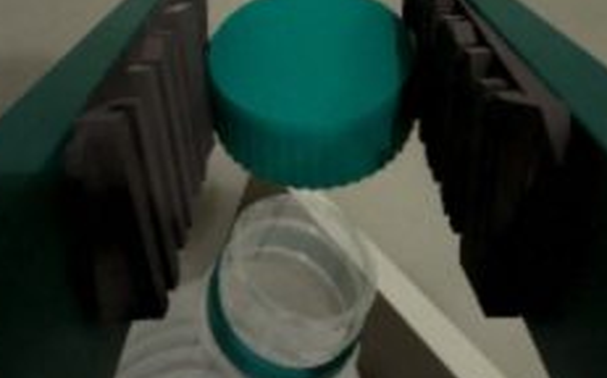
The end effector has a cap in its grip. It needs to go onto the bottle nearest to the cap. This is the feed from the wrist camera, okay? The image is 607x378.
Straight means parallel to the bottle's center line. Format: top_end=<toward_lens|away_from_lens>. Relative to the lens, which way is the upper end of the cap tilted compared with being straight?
top_end=toward_lens

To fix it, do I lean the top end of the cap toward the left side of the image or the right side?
Right side

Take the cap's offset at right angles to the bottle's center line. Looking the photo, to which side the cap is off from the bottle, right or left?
Left

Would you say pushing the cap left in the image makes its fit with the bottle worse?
Yes
